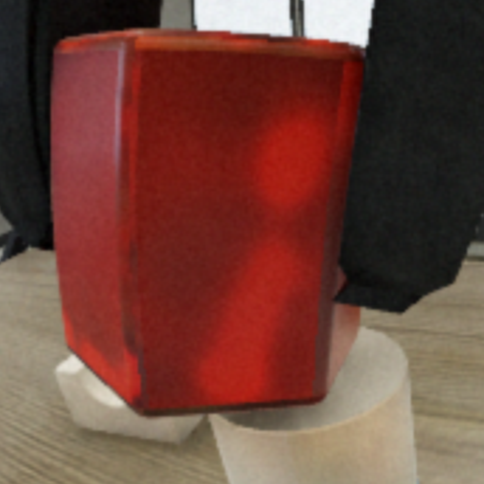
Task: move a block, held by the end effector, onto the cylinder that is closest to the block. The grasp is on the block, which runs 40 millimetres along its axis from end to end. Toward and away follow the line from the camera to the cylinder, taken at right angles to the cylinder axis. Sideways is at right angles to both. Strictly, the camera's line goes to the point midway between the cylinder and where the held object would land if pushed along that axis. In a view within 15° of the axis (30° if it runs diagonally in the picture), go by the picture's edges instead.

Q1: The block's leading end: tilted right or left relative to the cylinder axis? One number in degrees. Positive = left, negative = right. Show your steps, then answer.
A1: Leading end at (215, 344)
30 mm back along its center line: (220, 122)
If it were straight, that would be at (174, 125)
The difference has a component of 46.9 px right
At about 8.14 px/mm, that's 46.9 / 8.14 = 5.8 mm
Its upper end leans asin(5.8 / 30) = 11° that way, so its leading end points left
So: 11
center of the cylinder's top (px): (303, 368)
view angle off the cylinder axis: 61 deg
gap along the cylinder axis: 4.3 mm
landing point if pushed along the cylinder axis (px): (221, 371)
